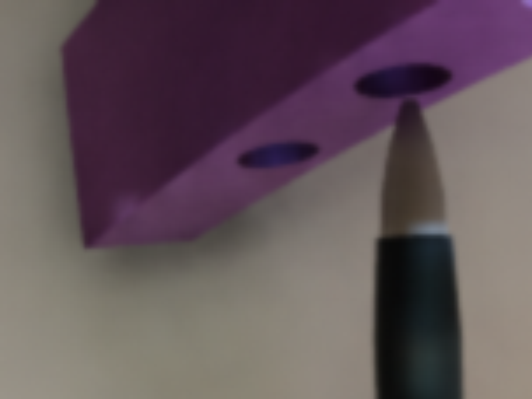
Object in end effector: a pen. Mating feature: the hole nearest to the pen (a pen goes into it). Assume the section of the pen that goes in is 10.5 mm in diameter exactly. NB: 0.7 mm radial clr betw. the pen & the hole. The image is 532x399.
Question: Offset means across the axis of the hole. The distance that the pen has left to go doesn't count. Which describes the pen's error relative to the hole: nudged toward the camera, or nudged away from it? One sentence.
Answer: It's nudged toward the camera.
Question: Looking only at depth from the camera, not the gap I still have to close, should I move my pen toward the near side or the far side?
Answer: Toward the far side.
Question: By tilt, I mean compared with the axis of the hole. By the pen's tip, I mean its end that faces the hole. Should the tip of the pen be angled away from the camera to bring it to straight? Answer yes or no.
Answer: yes
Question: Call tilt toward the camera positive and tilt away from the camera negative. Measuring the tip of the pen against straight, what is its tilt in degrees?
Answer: +8°
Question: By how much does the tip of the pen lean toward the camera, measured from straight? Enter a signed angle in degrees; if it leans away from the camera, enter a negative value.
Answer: 8°
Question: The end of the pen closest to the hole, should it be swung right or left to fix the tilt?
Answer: It should be swung left.
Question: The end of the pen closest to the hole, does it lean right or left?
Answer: It leans right.
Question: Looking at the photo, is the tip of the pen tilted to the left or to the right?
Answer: To the right.
